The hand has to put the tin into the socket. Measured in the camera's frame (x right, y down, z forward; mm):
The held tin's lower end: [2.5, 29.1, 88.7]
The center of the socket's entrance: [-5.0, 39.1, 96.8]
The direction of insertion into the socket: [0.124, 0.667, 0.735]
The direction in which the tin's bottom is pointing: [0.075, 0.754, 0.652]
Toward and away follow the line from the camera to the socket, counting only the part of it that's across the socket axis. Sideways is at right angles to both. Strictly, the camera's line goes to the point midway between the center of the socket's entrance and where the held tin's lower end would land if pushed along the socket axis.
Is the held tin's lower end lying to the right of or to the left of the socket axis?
Right
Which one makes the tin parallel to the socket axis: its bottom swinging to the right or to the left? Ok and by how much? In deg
Right, 5°
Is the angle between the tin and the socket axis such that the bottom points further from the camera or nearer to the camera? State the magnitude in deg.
Nearer, 6°
